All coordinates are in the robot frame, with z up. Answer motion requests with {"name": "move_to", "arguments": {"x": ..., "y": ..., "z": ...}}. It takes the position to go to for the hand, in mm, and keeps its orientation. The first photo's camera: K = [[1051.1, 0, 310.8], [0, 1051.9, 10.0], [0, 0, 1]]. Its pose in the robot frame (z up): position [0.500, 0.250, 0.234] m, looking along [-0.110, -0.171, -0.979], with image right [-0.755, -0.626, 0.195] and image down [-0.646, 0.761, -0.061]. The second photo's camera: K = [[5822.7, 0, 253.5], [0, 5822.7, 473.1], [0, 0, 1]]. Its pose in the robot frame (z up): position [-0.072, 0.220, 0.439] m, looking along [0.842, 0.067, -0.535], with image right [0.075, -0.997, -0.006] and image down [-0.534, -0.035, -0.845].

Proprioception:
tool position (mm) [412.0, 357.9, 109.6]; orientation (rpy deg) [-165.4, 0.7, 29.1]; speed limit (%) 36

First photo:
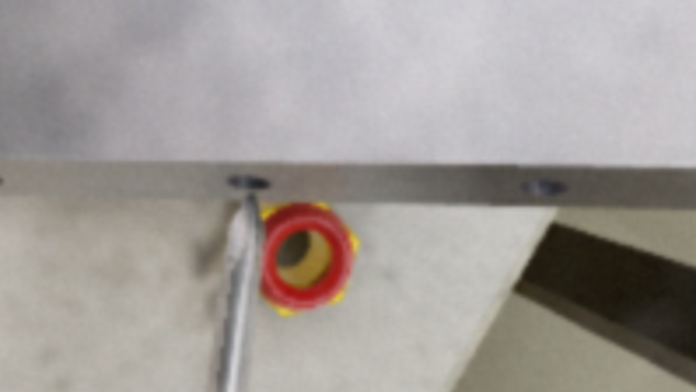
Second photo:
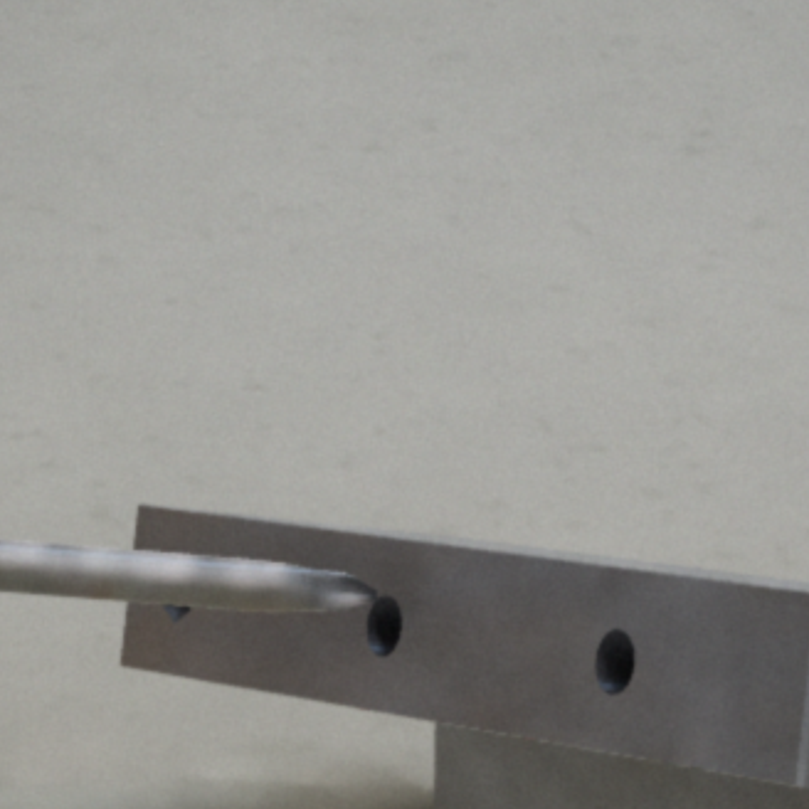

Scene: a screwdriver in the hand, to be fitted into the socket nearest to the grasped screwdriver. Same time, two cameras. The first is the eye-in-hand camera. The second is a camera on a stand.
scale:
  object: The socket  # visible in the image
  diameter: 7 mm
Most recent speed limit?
36%
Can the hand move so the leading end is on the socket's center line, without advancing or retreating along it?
{"name": "move_to", "arguments": {"x": 411.4, "y": 359.2, "z": 106.0}}
